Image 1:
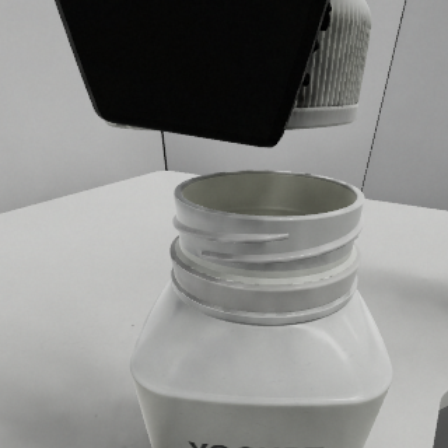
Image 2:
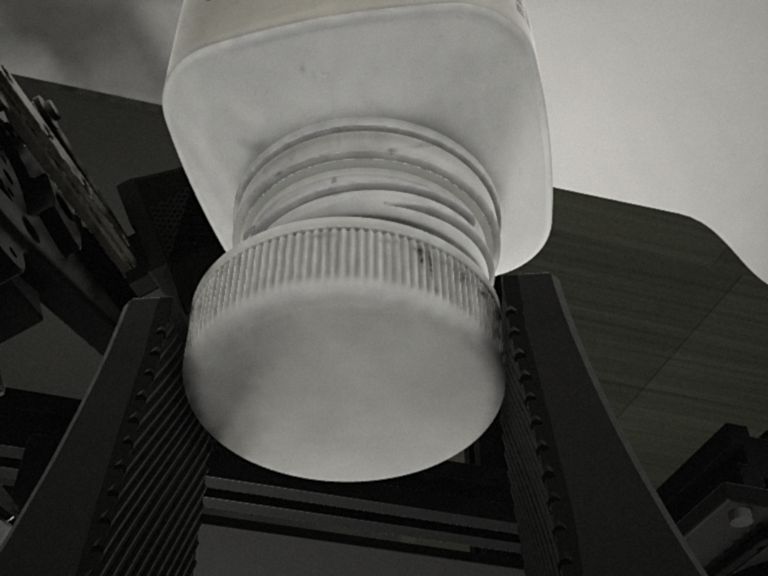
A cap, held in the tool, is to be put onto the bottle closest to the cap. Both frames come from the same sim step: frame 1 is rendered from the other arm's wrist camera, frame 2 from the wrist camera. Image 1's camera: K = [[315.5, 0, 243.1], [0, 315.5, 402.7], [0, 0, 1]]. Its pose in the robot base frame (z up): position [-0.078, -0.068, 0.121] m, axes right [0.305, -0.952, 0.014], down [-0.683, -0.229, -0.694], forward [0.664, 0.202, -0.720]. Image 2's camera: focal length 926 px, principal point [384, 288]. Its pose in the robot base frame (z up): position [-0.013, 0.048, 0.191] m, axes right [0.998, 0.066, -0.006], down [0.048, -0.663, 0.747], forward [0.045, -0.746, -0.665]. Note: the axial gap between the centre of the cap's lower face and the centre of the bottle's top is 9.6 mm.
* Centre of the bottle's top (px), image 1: [268, 189]
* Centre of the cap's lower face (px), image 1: [231, 120]
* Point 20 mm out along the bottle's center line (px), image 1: [278, 22]
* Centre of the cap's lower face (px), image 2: [347, 329]
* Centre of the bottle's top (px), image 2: [365, 305]
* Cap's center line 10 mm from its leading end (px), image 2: [345, 391]
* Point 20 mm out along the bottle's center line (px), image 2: [362, 425]
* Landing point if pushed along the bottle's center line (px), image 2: [349, 274]
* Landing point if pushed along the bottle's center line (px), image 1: [232, 189]
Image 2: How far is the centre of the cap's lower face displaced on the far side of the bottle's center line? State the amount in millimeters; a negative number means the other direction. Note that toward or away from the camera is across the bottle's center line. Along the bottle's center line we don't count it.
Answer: -6.4
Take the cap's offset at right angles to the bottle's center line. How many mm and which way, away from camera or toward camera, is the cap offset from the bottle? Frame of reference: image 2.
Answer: 6.4 mm toward the camera.
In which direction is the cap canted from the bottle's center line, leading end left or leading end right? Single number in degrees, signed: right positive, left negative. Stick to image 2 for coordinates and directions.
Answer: -0.8
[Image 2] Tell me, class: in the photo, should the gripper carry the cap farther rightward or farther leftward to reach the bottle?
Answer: It should carry it farther rightward.
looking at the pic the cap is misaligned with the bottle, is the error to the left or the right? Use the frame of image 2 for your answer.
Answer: to the left
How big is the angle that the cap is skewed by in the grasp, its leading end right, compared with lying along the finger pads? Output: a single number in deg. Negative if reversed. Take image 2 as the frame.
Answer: -0.3
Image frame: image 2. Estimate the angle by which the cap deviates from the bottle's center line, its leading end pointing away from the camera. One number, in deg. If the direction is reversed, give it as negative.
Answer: 1.6
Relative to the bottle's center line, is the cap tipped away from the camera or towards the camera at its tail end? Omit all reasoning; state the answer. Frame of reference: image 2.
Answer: Towards
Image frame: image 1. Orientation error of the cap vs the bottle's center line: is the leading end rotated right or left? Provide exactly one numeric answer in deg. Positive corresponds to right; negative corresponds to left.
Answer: 1.3
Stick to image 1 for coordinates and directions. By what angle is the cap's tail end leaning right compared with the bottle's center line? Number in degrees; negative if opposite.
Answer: -1.3
